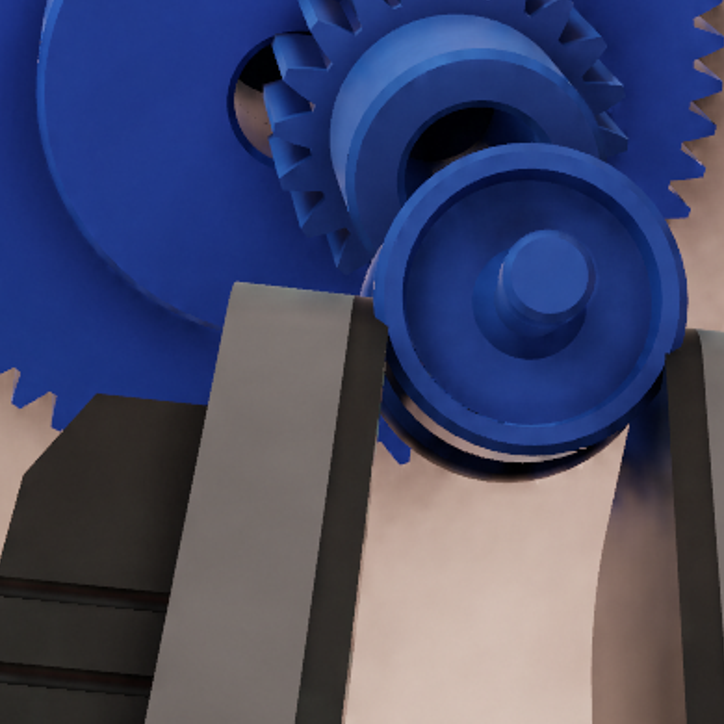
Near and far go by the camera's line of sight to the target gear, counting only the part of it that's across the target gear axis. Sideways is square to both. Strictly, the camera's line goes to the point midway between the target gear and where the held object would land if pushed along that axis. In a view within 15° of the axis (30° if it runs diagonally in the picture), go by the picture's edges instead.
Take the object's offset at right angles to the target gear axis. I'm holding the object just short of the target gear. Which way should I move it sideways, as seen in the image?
Right.

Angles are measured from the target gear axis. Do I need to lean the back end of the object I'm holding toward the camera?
No.
